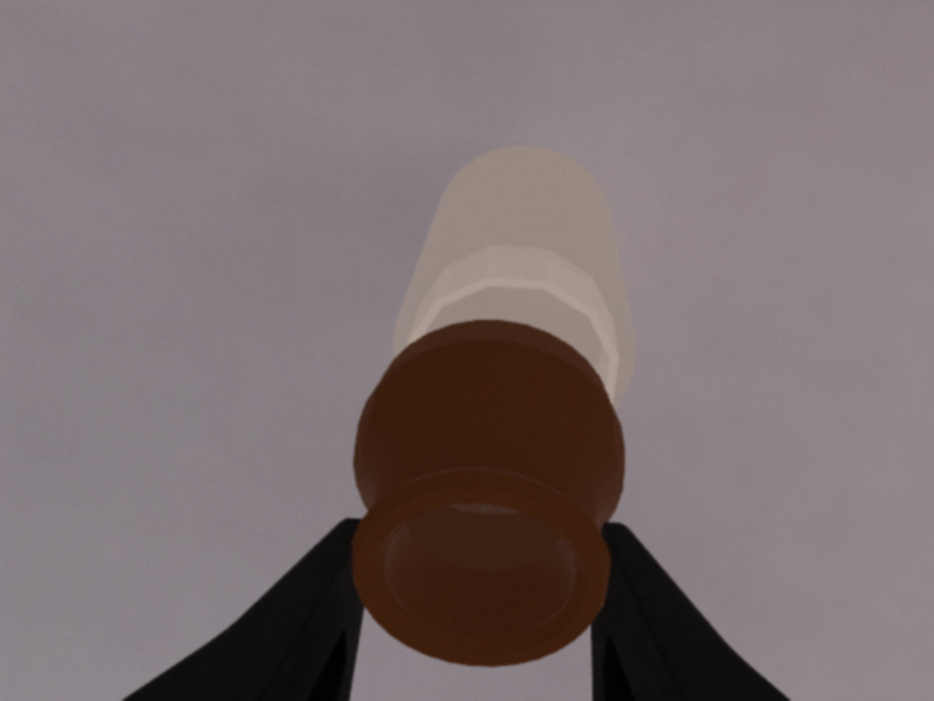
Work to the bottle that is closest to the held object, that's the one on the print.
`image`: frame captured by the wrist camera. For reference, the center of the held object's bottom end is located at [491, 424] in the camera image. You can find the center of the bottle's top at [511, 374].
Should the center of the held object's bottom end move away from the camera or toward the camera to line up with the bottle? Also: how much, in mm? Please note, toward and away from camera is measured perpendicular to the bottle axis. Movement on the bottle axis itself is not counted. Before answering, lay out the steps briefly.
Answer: Leading end at [491, 424], bottle at [511, 374]
Gap along the axis ≈ 4.9 mm
Pushed straight on, it lands at [493, 407]
Its miss has a component of 35.3 px away from the camera
Scale that way ≈ 5.14 px/mm
Offset = 35.3 / 5.14 = 6.9 mm
=> Toward, 6.9 mm

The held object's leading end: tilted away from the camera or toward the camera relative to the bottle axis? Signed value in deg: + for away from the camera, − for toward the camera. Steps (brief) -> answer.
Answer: Leading end at [491, 424]
30 mm back along its center line: [480, 561]
If it were straight, that would be at [477, 557]
The difference has a component of 3.9 px away from the camera
At about 5.74 px/mm, that's 3.9 / 5.74 = 0.7 mm
Its back end leans asin(0.7 / 30) = 1° that way, so its leading end points toward the camera
=> -1
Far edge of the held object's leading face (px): [483, 514]
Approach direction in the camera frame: [0.09, -0.49, 0.87]
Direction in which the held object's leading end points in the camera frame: [0.08, -0.51, 0.86]
